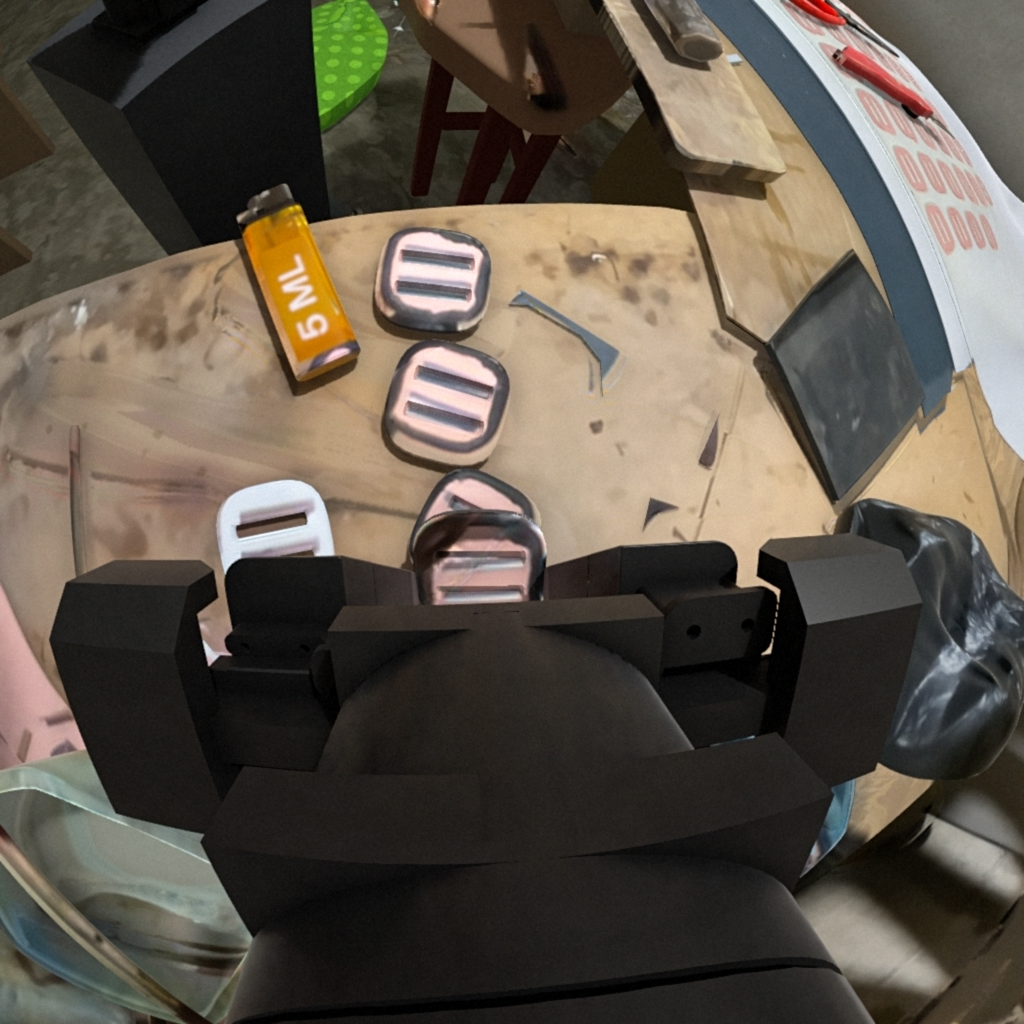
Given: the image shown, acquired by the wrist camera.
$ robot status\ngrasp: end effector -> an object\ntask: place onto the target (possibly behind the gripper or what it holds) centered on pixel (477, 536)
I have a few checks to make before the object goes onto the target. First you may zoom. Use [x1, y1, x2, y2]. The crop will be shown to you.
[340, 370, 640, 670]
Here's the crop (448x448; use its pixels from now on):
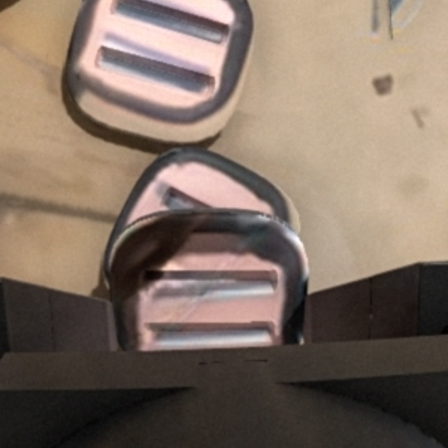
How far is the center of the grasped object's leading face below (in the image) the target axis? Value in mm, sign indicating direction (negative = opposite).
8.9
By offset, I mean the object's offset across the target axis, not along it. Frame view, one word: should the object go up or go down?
up
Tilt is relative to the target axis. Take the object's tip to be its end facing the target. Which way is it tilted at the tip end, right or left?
right
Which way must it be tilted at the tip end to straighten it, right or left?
left
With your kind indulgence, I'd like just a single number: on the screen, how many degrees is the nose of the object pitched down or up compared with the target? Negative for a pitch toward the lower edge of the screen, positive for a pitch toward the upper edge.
+27°
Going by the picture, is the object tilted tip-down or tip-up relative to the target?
tip-up
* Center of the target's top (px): [205, 249]
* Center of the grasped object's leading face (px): [208, 290]
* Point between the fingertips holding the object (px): [214, 316]
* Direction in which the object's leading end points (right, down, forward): [-0.06, -0.47, 0.88]
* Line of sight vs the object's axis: 34 deg
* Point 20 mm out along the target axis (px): [221, 255]
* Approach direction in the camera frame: [-0.25, -0.02, 0.97]
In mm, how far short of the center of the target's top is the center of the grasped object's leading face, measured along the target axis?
Unclear when looking along the axis: probably 0 to 16 mm. A look from the side would help.
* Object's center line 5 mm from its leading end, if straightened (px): [212, 293]
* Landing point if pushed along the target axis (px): [199, 285]
